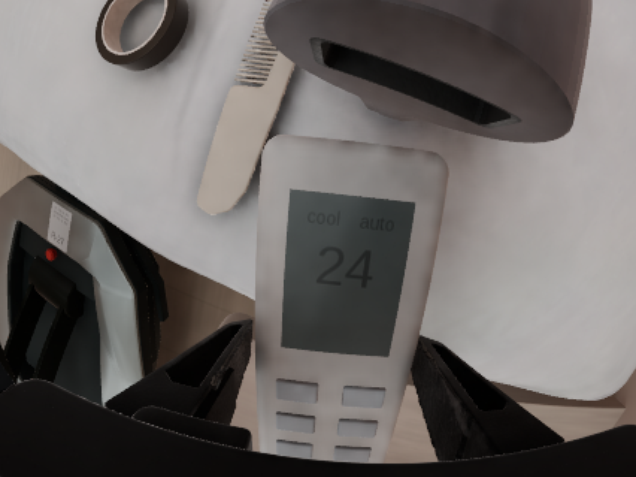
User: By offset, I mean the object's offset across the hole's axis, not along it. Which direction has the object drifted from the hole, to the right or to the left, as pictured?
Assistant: It has drifted to the left.

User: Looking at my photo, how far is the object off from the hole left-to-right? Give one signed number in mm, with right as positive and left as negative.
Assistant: -9.7 mm

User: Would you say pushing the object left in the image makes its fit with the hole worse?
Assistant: Yes

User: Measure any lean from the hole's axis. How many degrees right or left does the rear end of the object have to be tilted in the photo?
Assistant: 12° left.

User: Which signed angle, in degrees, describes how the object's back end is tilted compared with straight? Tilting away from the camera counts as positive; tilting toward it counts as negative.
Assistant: +4°

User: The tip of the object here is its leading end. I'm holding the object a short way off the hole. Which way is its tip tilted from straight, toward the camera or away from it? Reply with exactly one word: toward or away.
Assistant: toward
